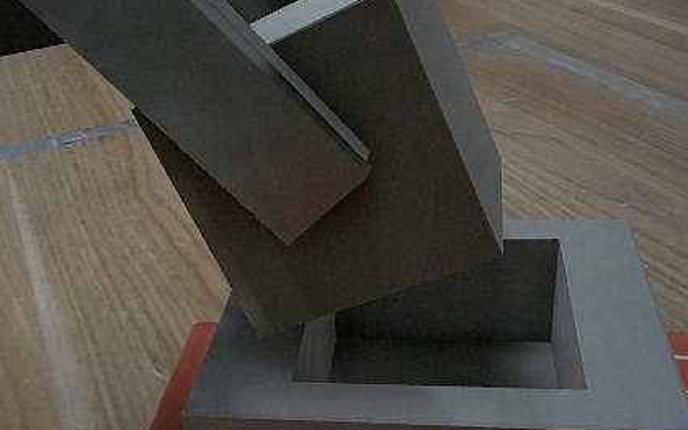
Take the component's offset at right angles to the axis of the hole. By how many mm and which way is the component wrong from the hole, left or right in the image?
10.9 mm left
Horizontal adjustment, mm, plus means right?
10.9 mm
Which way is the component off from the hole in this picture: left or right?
left
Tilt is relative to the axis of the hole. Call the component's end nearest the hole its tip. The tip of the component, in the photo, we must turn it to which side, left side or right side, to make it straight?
left
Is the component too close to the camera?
No.
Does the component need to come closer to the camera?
Yes.
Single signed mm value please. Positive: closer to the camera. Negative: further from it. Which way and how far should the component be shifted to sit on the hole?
5.0
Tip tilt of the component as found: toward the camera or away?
As found, the tip is tilted 7° toward the camera.
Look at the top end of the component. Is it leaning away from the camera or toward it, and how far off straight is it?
Away from the camera, 7 degrees
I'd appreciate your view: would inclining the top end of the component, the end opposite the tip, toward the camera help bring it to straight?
Yes
